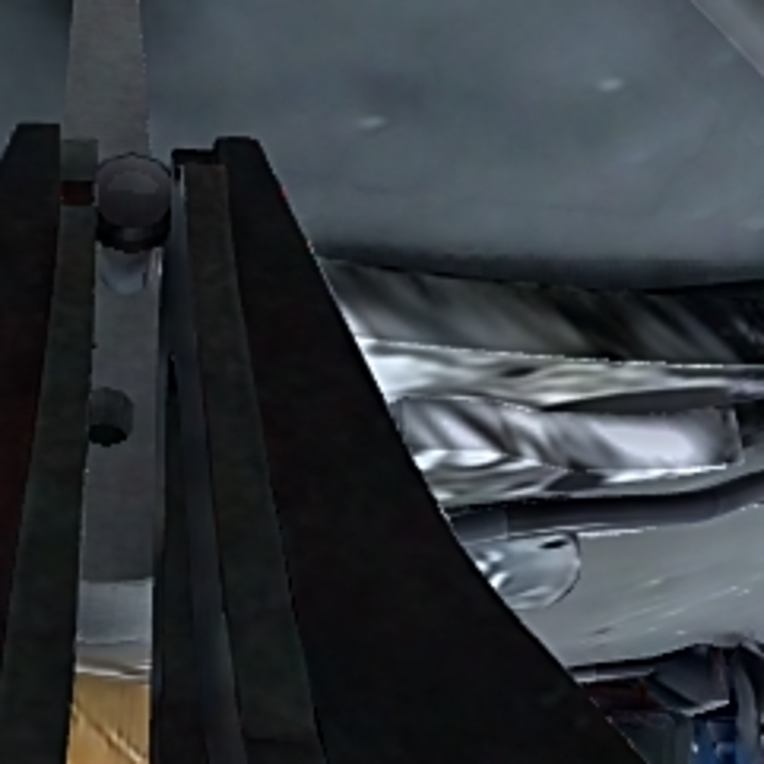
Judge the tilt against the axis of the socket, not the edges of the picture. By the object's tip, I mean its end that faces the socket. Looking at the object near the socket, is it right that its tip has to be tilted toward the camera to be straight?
Yes
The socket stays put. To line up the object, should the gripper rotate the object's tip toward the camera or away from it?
Rotate the tip 5° toward the camera.
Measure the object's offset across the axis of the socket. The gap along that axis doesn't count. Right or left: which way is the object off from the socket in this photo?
It's off to the right.
